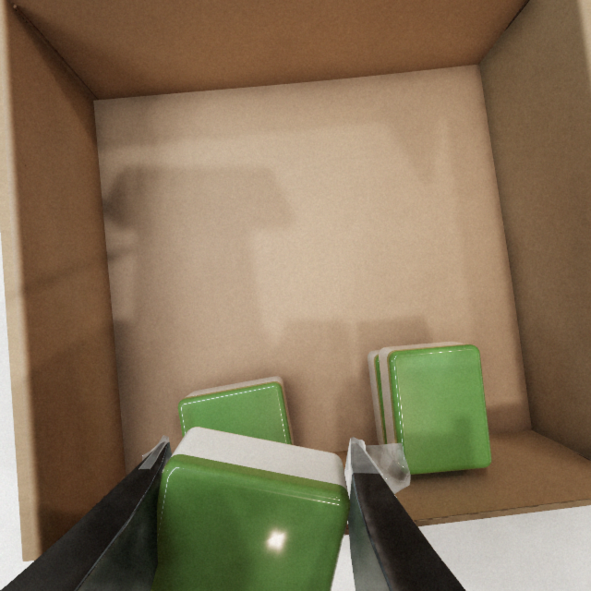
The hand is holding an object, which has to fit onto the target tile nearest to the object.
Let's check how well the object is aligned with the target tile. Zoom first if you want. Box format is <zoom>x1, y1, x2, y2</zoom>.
<zoom>130, 291, 430, 591</zoom>
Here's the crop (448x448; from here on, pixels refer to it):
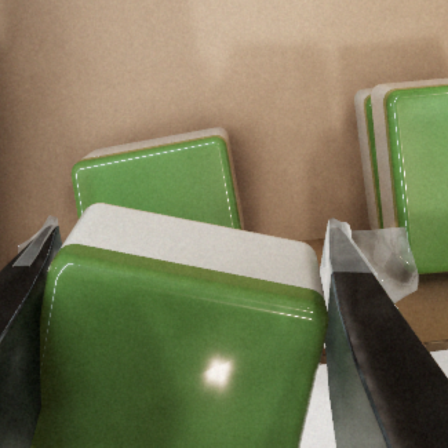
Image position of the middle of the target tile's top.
(156, 210)
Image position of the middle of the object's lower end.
(187, 298)
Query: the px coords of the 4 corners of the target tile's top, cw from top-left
(68, 165), (224, 137), (244, 256), (86, 284)
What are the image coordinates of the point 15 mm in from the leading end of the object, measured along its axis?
(177, 354)
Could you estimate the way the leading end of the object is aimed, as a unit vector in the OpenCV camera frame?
[0.01, -0.11, 0.99]
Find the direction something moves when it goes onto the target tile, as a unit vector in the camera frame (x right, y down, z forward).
[0.00, 0.05, 1.00]
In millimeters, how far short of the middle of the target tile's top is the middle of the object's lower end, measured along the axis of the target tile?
47.9 mm
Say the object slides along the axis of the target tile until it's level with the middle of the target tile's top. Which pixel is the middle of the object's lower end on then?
(205, 219)
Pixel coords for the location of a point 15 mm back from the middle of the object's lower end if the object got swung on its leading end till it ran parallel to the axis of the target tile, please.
(178, 339)
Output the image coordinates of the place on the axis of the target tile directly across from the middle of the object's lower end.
(117, 285)
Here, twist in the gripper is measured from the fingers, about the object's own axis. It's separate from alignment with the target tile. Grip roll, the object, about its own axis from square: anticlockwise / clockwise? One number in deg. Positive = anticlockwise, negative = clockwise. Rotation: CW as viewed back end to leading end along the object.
-12
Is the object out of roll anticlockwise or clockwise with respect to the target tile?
Clockwise
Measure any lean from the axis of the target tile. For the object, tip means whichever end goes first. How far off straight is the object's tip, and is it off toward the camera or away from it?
9°, toward the camera
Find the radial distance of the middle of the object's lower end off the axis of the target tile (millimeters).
13.6
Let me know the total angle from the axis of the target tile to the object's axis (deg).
9
